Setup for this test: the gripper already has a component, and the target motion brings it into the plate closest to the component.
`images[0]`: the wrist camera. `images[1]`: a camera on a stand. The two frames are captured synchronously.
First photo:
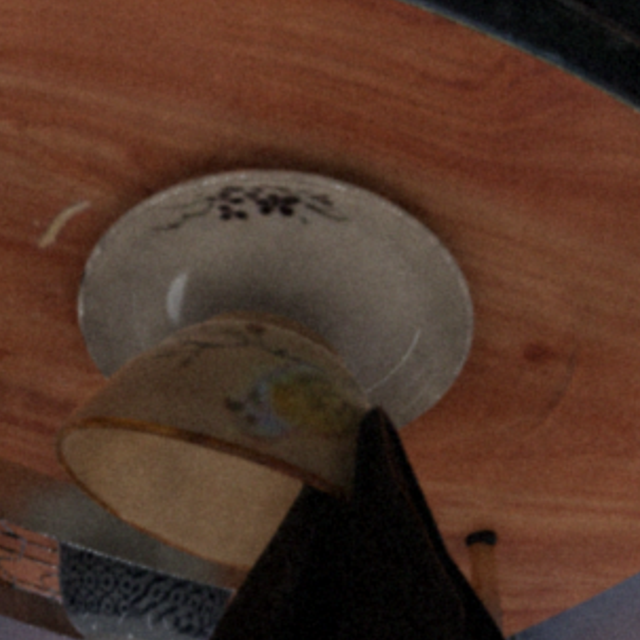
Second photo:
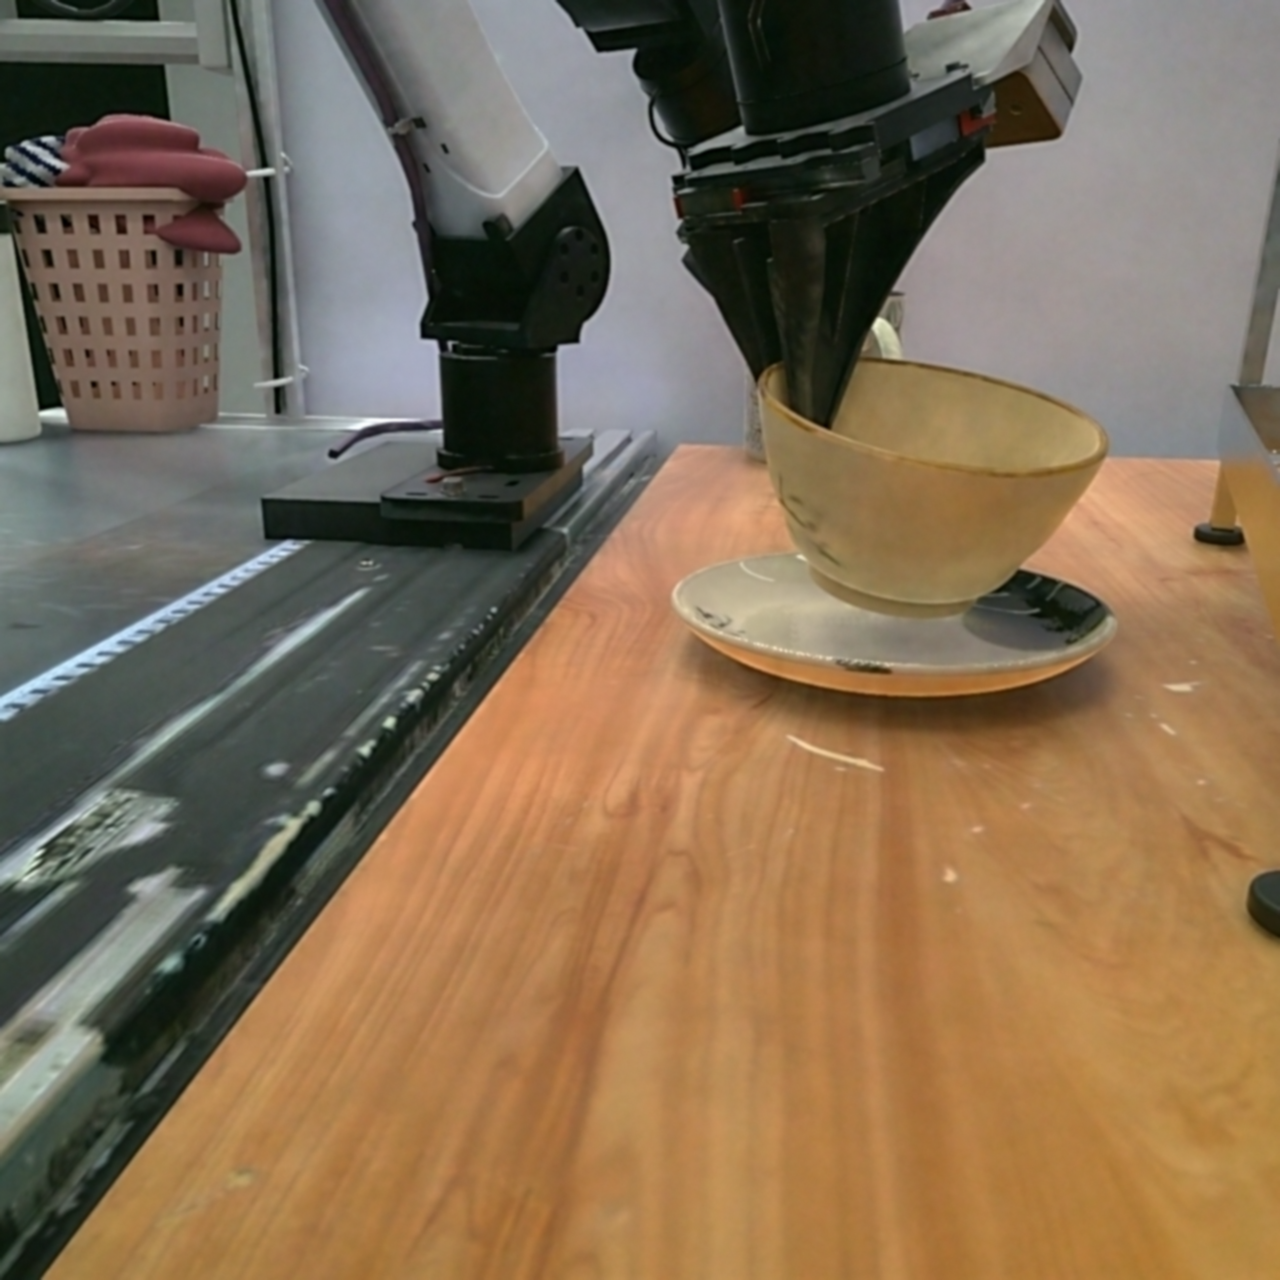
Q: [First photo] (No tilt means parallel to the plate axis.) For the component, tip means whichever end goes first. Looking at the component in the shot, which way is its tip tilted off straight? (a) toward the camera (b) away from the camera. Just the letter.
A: a
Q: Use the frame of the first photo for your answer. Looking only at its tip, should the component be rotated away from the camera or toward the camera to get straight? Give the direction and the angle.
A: Away from the camera, 5°
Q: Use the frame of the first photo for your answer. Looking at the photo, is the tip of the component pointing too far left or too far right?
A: It's pointing too far right.
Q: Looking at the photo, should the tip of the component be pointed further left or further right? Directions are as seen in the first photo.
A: It should be pointed further left.
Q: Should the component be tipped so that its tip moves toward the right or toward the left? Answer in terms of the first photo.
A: Its tip should move toward the left.
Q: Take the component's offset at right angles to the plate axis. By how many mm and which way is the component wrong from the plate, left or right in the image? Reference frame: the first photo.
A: 2 mm left
